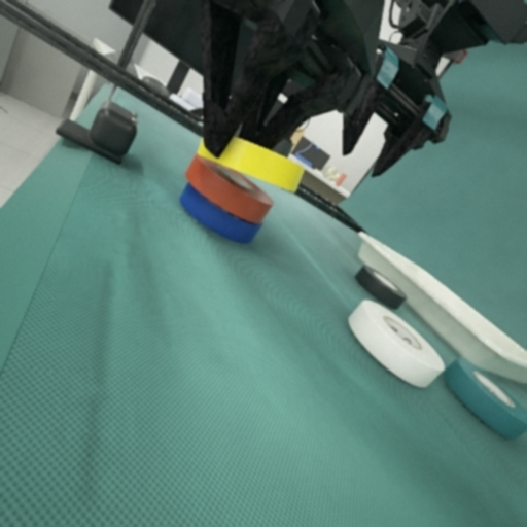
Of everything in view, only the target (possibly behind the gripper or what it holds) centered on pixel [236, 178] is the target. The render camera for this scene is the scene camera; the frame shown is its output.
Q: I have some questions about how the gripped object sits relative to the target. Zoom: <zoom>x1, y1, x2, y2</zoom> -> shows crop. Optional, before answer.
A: <zoom>120, 80, 310, 270</zoom>
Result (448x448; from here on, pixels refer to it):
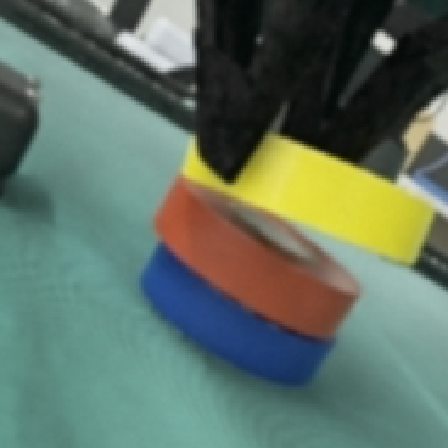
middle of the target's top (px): (274, 231)
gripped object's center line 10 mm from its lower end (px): (310, 190)
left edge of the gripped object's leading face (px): (182, 175)
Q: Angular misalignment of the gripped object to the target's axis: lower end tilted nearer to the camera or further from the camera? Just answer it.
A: nearer
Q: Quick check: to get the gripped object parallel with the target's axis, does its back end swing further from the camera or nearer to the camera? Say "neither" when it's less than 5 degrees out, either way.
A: nearer
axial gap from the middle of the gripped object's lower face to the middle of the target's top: 11 mm
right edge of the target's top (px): (364, 291)
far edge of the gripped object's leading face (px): (301, 221)
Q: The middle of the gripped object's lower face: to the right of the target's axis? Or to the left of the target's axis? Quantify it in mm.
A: 5 mm right
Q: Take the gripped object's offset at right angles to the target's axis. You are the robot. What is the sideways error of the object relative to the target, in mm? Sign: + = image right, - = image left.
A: +5 mm
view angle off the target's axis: 81.3 degrees
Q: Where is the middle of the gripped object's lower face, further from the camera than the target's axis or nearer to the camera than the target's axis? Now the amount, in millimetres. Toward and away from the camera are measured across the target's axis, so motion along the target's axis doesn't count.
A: Hard to tell from this view: probably between 47 mm nearer and 24 mm nearer. I'd look again from closer, or from another side.
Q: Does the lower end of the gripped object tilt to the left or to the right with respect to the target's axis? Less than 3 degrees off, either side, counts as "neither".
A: right
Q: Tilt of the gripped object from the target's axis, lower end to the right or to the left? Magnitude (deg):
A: 12.2 degrees right
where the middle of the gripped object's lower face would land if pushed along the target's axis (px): (280, 252)
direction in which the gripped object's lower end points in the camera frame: [-0.36, 0.91, 0.23]
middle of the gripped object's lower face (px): (299, 221)
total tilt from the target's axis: 13.9 degrees
